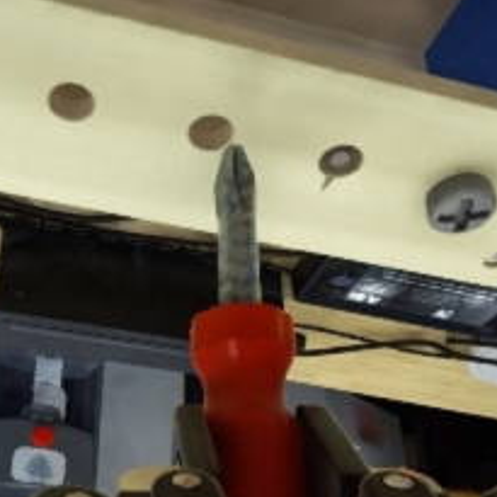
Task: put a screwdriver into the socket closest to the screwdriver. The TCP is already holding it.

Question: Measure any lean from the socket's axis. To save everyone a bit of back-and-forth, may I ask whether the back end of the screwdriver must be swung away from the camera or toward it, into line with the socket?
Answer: Toward
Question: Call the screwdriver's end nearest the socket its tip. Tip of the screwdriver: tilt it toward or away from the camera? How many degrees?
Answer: Away, 9.3°
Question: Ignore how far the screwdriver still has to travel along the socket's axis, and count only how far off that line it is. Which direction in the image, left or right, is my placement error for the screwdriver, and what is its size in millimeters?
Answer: Right, 6 mm
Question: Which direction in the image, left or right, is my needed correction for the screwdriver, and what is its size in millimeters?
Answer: Left, 6 mm
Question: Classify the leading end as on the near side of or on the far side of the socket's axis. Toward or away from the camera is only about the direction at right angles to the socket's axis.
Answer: near side
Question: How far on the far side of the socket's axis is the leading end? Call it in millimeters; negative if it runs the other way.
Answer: -5
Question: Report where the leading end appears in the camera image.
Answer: (233, 147)
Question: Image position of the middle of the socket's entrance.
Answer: (210, 133)
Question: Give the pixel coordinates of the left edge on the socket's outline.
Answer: (189, 135)
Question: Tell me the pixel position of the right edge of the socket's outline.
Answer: (232, 131)
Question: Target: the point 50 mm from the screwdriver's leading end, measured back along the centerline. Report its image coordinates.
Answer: (240, 316)
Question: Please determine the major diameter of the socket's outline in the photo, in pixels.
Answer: 43 px
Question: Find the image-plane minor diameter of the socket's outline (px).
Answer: 33 px
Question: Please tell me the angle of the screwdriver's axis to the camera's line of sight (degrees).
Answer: 52.6 deg
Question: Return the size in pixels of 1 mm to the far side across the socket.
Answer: 2.7
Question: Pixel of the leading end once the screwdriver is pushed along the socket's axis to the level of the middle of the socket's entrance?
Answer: (232, 117)
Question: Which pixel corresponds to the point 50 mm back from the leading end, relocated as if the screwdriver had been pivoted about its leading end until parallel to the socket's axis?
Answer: (240, 299)
